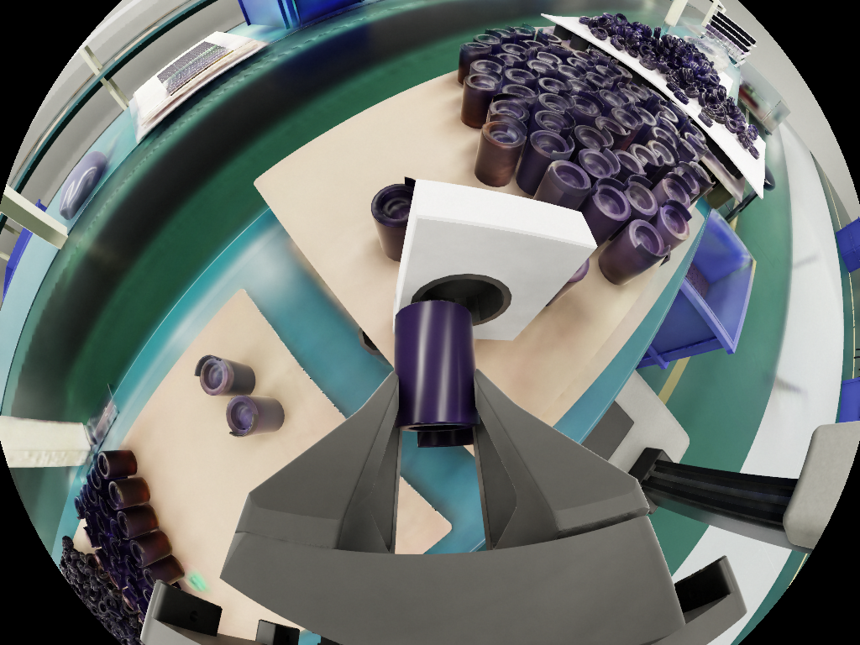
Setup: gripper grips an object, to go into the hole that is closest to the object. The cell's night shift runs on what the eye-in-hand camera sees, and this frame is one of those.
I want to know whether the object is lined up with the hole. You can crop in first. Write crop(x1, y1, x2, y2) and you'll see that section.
crop(320, 250, 560, 490)
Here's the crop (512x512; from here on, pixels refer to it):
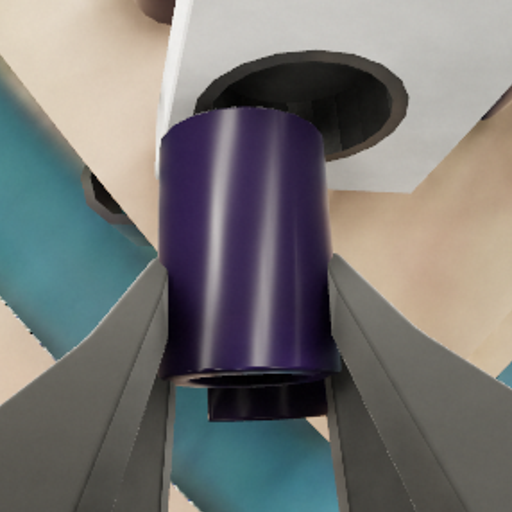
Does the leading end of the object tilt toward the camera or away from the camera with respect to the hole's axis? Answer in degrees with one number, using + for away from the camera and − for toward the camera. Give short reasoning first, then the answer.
If it were straight, the object would be seen about 61° from end-on
It's seen about 64° from end-on
Its rear end leans 64 - 61 = 3° away from the camera, so its leading end points toward the camera
So: -3
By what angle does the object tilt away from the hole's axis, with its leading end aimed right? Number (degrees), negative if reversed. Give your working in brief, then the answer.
Leading end at (241, 144)
30 mm back along its center line: (246, 304)
If it were straight, that would be at (247, 301)
The difference has a component of 1.5 px left
At about 5.92 px/mm, that's 1.5 / 5.92 = 0.3 mm
Its rear end leans asin(0.3 / 30) = 1° that way, so its leading end points right
So: 1
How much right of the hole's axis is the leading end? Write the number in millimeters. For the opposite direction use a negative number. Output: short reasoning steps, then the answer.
Leading end at (241, 144), hole at (301, 116)
Gap along the axis ≈ 3.8 mm
Pushed straight in, it lands at (240, 126)
Its miss has a component of 61.7 px left
Scale that way ≈ 5.33 px/mm
Offset = 61.7 / 5.33 = 11.6 mm
So: -11.6
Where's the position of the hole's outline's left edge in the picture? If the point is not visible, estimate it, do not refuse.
(209, 122)
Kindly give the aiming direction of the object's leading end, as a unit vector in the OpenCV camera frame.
[-0.03, -0.91, 0.42]
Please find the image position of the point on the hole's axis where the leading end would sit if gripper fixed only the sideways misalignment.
(303, 134)
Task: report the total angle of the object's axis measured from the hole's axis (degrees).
3
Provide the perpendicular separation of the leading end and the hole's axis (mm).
11.8
